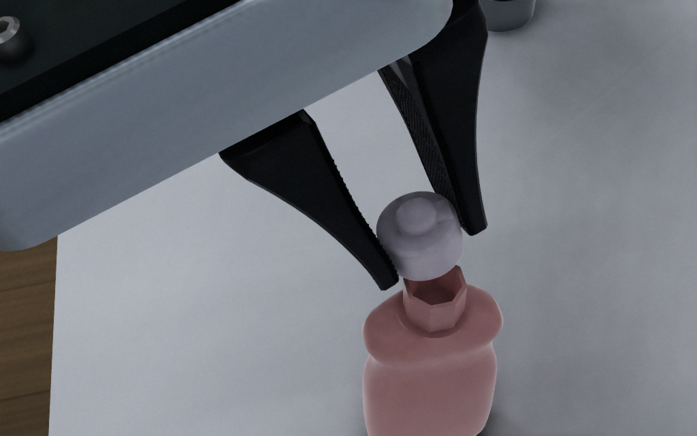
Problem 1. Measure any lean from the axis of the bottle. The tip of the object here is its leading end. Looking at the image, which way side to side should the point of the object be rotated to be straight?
Left
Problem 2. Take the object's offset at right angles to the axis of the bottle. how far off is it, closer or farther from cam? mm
farther, 9.4 mm
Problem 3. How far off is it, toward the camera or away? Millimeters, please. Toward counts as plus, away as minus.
-9.4 mm
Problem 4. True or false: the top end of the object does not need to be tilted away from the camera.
False
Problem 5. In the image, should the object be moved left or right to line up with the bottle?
Right
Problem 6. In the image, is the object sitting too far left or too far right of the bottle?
Left
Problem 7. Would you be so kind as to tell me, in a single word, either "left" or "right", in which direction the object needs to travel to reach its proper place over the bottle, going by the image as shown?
right
